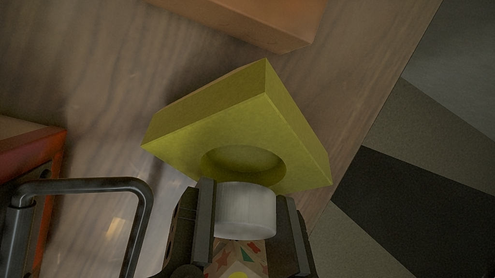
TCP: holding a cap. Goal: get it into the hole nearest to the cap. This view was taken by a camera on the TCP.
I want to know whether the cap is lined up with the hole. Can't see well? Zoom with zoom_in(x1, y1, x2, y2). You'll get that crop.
zoom_in(160, 108, 330, 278)
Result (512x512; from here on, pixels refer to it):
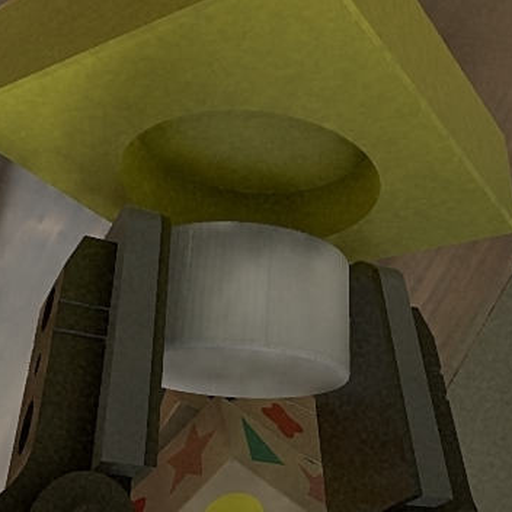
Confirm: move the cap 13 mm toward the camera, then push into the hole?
Not yet. Tilt the cap's rear end 4° toward the camera, pivoting on its leading end. Then make that move, and guide it straight in.
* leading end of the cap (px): (241, 263)
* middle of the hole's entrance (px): (249, 187)
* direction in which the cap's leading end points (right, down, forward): [0.05, -0.84, 0.55]
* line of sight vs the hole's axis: 60°
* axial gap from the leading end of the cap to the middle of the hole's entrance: 8 mm
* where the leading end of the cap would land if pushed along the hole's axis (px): (245, 223)
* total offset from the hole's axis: 13 mm
